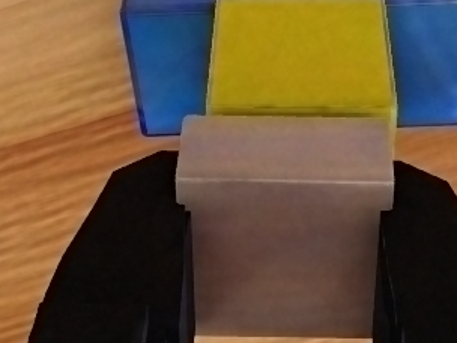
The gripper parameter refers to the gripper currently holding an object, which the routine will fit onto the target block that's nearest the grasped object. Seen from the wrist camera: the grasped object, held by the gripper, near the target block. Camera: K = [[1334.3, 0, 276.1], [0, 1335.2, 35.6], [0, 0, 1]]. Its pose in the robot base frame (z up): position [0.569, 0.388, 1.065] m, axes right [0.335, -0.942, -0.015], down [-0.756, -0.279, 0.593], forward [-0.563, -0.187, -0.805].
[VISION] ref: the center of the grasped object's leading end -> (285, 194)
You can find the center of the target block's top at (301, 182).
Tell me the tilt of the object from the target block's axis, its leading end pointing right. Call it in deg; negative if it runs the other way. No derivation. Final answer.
0
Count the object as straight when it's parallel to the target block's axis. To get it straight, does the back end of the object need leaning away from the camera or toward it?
Away from the camera
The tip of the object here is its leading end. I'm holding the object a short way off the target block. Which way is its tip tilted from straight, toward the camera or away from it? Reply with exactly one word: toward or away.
away
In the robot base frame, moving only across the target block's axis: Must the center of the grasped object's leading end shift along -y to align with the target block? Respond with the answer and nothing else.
Yes
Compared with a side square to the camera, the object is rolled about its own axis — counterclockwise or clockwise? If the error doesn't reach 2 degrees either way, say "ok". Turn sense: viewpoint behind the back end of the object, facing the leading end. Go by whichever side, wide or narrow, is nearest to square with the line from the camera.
ok
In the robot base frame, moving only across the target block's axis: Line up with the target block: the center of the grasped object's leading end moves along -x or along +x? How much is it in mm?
-x, 1.2 mm
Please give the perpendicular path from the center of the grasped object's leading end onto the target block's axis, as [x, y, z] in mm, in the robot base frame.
[-1.2, -3.0, 0.0]
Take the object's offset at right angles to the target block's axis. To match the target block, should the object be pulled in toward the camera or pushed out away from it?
Pushed out
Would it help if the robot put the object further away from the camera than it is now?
Yes
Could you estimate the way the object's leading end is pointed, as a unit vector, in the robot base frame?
[-0.04, -0.02, -1.00]
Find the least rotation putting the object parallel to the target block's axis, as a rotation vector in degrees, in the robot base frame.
[1, -2, 0]
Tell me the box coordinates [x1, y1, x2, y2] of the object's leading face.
[183, 113, 389, 269]
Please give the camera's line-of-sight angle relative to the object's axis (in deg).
41 degrees
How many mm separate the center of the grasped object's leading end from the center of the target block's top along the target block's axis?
5.1 mm
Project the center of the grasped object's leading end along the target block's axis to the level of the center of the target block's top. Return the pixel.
(285, 171)
